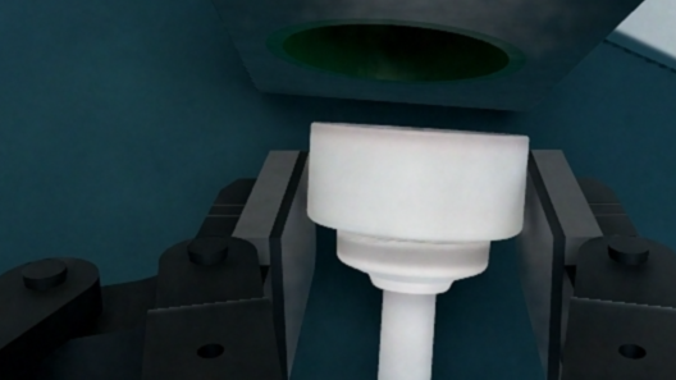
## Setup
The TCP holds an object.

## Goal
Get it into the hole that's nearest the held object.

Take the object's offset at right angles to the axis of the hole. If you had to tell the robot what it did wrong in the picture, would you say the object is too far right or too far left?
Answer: I'd say it's too far right.
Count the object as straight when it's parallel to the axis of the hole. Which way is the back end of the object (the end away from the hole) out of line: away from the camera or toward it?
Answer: Away from the camera
